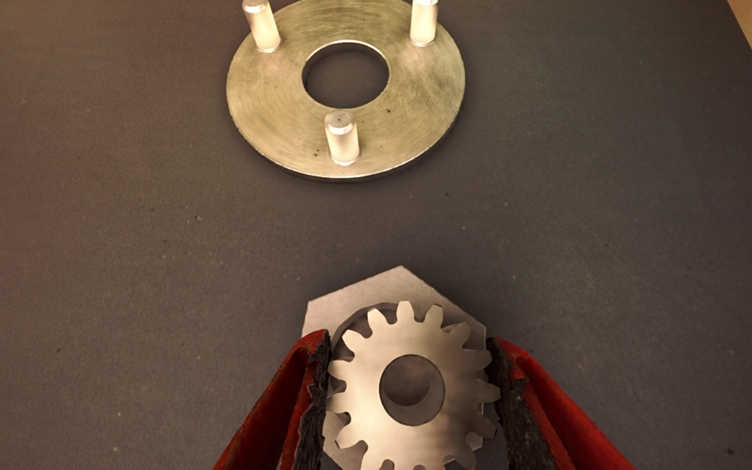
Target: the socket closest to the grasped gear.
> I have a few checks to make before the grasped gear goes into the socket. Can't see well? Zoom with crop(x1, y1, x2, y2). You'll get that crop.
crop(250, 180, 540, 470)
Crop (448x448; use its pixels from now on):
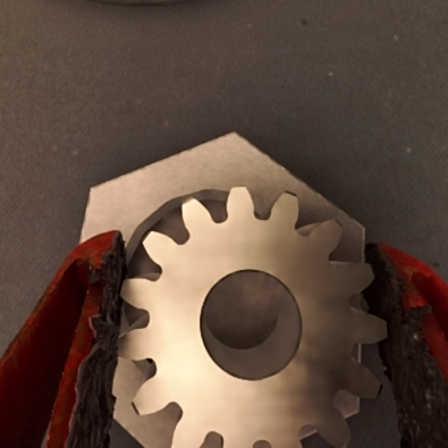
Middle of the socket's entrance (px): (215, 291)
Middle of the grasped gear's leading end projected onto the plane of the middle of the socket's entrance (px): (238, 306)
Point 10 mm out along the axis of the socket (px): (215, 292)
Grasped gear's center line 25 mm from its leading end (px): (250, 323)
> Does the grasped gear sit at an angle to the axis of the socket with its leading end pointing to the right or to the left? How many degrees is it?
0°
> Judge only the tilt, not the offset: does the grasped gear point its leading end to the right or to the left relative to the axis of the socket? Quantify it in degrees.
0°
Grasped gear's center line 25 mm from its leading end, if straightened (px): (250, 312)
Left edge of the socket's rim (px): (112, 291)
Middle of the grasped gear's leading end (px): (240, 307)
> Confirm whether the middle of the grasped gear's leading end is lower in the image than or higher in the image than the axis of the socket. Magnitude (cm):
Lower, 0.28 cm
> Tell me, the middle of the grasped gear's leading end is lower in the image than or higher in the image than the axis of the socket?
Lower
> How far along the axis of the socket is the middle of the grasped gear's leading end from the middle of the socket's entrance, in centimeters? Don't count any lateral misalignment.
Unclear when looking along the axis: about 0.00 to 0.90 cm. A side view would settle it.
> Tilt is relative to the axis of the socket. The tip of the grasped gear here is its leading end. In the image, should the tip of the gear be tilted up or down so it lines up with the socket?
down
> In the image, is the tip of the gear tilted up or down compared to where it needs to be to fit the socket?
up
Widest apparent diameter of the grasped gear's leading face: 230 px
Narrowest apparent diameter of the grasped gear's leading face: 211 px
